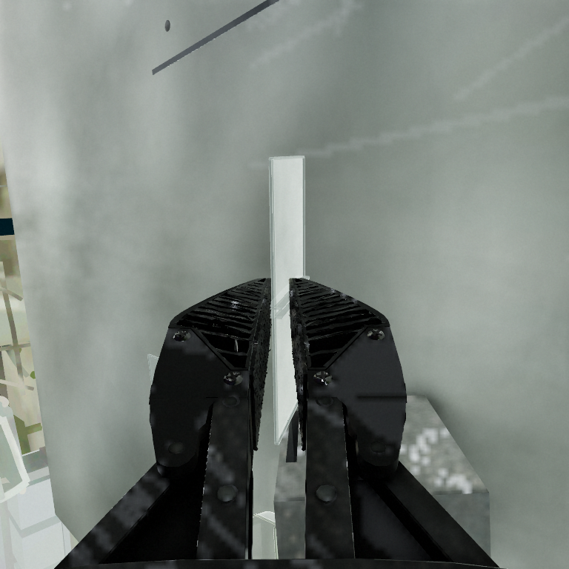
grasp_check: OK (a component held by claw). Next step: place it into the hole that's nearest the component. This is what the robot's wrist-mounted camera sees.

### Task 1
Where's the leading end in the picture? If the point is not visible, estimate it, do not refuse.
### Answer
(291, 415)
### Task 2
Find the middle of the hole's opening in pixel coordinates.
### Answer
(293, 433)
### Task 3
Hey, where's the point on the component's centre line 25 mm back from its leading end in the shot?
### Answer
(290, 361)
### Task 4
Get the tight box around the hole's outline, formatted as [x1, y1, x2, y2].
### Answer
[285, 410, 299, 462]
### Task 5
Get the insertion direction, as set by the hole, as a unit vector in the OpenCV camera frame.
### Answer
[0.08, 0.99, 0.12]
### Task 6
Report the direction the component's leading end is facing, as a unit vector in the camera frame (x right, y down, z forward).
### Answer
[0.01, 0.97, 0.26]
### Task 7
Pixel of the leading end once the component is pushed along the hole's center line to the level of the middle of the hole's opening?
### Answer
(292, 428)
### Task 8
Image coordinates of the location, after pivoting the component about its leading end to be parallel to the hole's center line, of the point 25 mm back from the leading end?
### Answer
(287, 358)
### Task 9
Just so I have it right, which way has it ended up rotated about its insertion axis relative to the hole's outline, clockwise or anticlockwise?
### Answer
Clockwise
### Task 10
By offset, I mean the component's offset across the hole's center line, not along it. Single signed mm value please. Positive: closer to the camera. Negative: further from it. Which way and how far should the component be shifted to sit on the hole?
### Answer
5.1
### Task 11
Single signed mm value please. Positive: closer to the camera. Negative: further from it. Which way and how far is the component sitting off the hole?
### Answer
-5.1
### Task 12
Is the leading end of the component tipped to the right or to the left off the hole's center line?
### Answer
left
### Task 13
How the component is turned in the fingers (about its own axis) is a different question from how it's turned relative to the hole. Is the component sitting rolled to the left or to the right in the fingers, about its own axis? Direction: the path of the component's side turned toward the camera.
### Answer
left
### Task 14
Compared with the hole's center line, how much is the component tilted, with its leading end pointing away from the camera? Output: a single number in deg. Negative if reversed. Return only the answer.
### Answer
+8
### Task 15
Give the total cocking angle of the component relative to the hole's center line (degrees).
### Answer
9 deg
